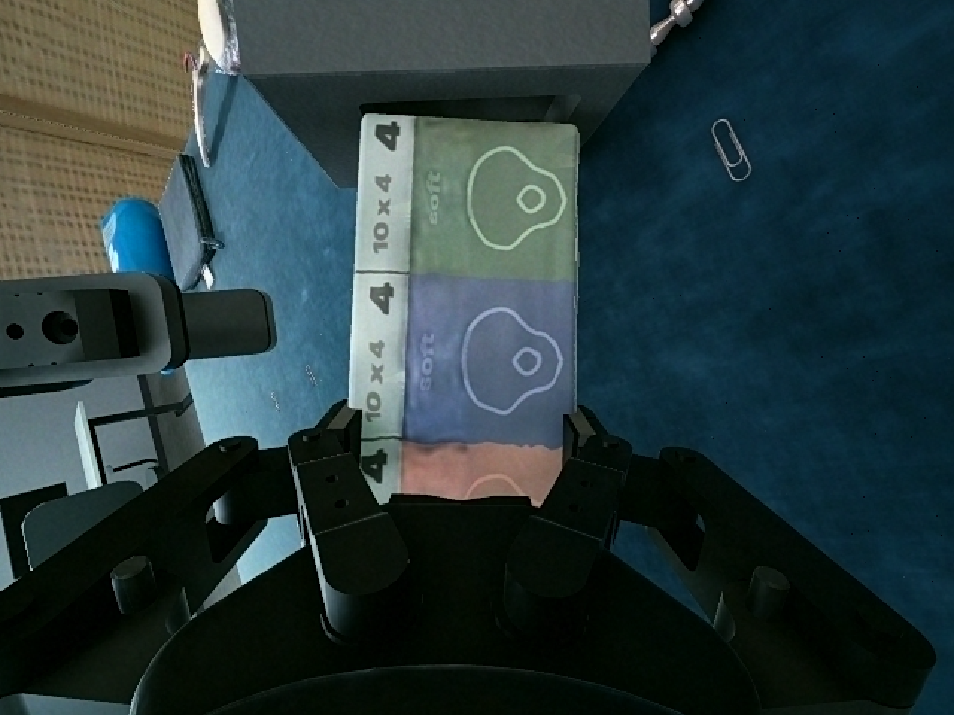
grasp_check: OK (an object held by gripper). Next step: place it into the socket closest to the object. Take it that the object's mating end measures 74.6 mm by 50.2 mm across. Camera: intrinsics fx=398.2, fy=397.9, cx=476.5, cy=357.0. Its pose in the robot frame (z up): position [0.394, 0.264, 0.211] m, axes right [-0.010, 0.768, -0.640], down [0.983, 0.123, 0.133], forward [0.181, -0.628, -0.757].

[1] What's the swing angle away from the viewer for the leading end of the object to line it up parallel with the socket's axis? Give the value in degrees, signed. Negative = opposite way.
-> -9

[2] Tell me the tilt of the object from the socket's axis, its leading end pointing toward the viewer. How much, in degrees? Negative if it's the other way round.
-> -9

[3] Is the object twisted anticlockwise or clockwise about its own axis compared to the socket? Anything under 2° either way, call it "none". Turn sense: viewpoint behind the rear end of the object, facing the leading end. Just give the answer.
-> anticlockwise

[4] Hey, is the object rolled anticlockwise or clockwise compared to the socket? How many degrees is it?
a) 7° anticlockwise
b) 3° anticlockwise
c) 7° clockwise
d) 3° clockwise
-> b

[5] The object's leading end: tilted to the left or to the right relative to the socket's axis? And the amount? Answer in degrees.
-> 6° right

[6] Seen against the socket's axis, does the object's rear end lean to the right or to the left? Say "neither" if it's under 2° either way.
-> left

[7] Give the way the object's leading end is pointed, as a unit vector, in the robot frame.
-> [-0.98, -0.12, -0.18]

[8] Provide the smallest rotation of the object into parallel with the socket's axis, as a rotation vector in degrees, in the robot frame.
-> [-1, 10, -1]

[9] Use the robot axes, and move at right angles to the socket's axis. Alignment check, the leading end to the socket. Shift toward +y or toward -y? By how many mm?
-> 3.1 mm -y
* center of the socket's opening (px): (468, 133)
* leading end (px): (470, 153)
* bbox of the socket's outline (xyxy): [357, 94, 584, 163]
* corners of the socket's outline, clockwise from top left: (357, 102), (584, 94), (545, 155), (381, 163)
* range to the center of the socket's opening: 18.5 cm
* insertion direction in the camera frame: [-0.08, -0.99, -0.11]
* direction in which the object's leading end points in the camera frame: [0.03, -1.00, 0.04]
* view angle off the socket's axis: 67°
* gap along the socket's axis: 9.7 mm
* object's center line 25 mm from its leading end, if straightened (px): (474, 218)
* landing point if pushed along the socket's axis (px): (468, 128)
